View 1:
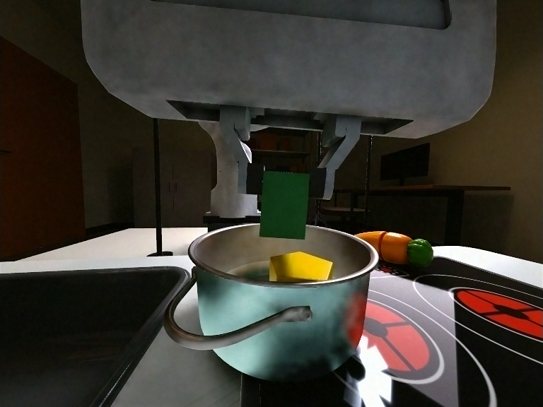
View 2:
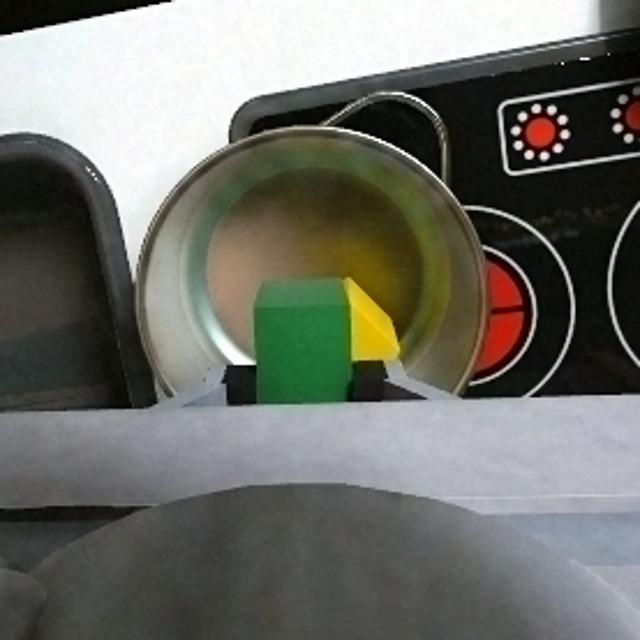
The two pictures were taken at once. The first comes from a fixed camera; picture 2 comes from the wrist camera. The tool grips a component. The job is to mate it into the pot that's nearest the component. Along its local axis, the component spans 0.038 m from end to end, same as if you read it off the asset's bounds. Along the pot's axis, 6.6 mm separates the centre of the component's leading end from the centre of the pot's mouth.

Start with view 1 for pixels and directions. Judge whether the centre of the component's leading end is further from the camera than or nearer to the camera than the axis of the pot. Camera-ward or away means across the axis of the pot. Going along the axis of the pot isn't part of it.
Nearer
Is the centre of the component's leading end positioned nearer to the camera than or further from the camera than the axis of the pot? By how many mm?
Nearer, 7.4 mm
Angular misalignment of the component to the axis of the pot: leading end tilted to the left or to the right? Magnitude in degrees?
Left, 3.0°
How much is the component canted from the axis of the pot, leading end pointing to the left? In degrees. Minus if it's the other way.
3.0
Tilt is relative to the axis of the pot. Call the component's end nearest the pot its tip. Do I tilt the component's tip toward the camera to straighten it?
No.
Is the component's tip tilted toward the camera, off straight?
Yes.
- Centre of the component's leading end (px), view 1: (279, 231)
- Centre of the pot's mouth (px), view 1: (280, 237)
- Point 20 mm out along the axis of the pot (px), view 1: (281, 210)
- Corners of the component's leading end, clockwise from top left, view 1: (261, 225), (294, 227), (304, 239), (259, 236)
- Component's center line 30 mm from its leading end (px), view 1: (282, 187)
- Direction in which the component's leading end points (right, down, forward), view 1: [-0.07, 1.00, 0.03]
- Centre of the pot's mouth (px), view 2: (307, 307)
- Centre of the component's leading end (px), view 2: (304, 334)
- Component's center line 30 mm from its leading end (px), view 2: (304, 363)
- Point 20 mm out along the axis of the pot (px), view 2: (304, 324)
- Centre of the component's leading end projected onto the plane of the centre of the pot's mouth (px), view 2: (305, 328)
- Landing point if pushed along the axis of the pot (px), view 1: (279, 240)
